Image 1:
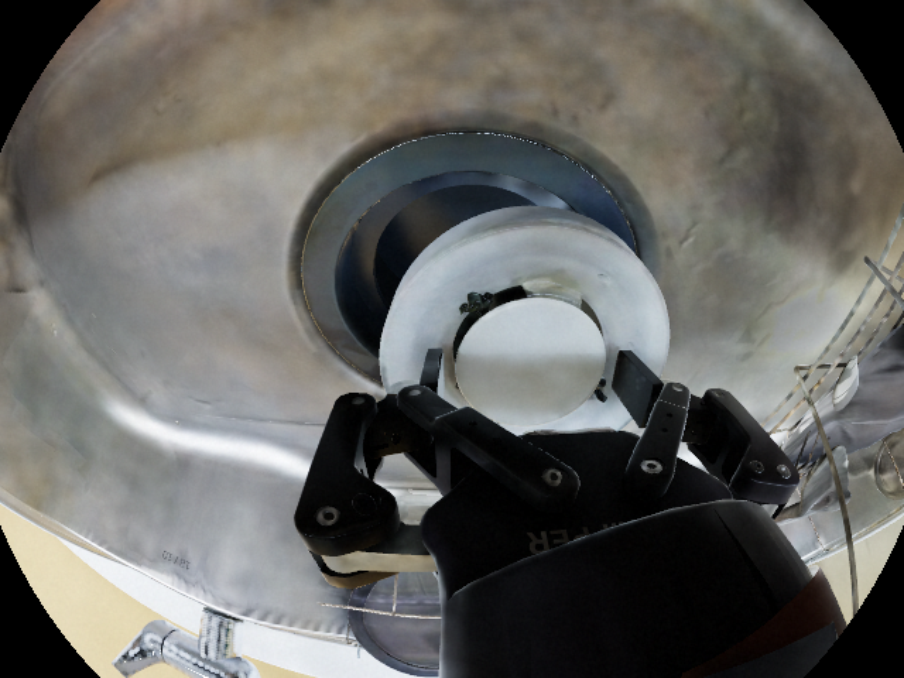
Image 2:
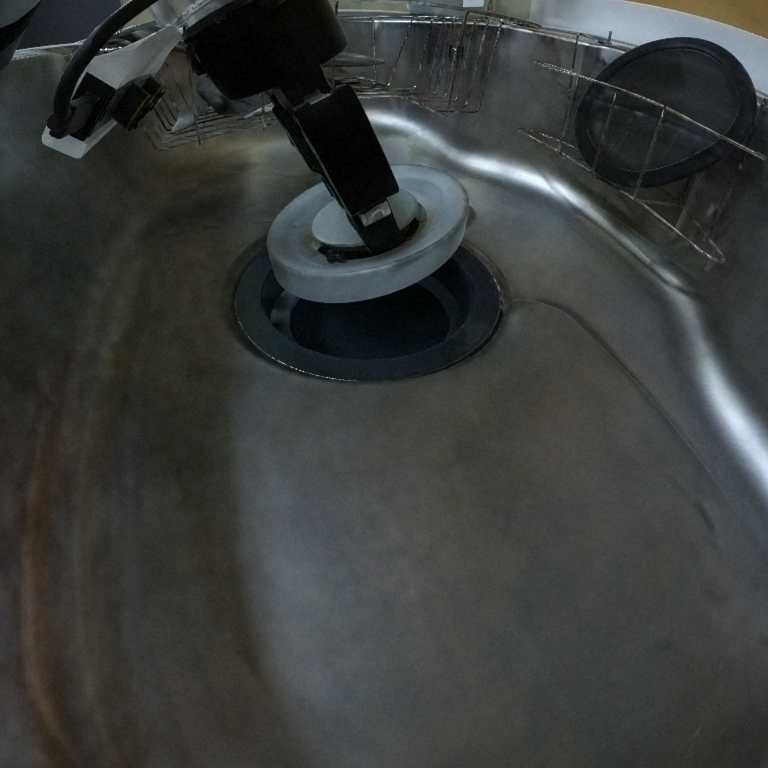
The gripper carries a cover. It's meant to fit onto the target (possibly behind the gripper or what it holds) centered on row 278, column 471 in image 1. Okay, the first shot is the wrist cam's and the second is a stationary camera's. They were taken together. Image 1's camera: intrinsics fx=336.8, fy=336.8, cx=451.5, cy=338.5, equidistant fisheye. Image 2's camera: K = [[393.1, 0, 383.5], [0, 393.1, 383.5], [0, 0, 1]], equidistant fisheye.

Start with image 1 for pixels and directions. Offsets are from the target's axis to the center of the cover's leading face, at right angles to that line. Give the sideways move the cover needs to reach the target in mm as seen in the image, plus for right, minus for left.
-26.8 mm
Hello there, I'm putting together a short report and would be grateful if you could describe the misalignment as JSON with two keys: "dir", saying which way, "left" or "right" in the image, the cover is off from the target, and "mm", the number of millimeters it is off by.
{"dir": "right", "mm": 26.8}
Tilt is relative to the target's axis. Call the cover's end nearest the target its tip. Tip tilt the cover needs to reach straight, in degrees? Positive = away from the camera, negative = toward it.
-15°
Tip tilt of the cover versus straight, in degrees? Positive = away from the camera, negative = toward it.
+15°
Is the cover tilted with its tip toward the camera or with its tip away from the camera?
It's tilted 15° with its tip away from the camera.
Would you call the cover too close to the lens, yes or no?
No
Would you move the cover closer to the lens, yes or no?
Yes
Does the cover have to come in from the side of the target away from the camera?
Yes
